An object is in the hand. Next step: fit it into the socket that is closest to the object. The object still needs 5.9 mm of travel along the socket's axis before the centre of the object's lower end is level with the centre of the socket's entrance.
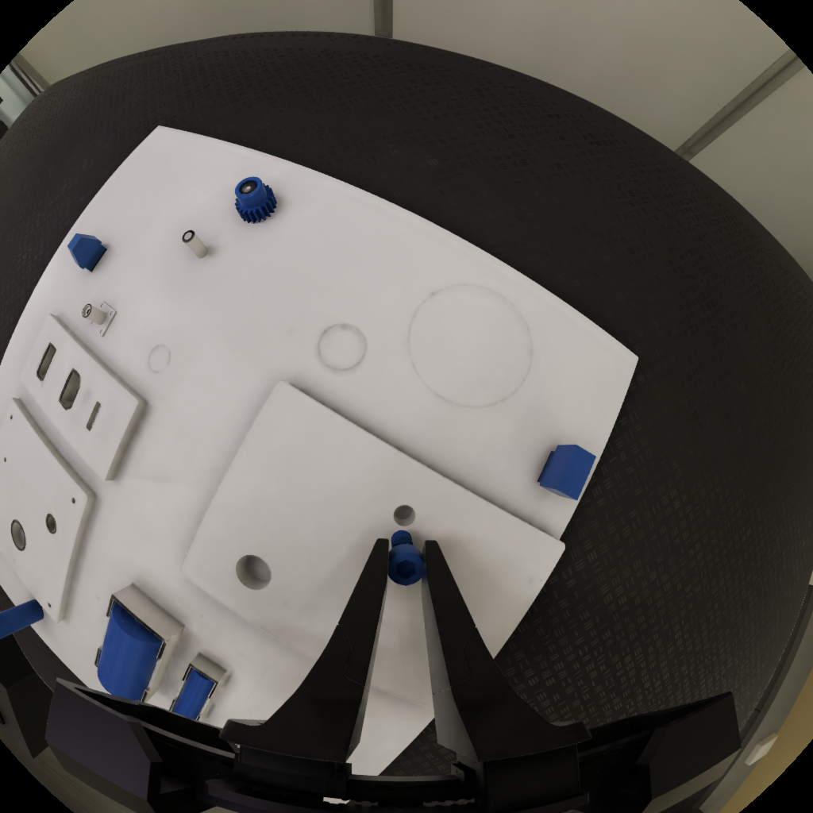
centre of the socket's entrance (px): (404, 515)
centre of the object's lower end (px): (401, 538)
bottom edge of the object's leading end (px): (401, 548)
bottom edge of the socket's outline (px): (404, 526)
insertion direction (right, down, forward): [-0.06, 0.11, 0.99]
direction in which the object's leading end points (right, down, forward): [-0.07, -0.02, 1.00]
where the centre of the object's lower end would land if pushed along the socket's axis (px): (400, 535)
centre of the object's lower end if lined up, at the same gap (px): (405, 518)

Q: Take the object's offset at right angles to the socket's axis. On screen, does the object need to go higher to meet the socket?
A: Yes

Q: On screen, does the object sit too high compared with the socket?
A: No

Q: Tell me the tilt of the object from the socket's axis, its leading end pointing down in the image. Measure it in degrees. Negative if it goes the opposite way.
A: -8
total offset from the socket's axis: 8.7 mm
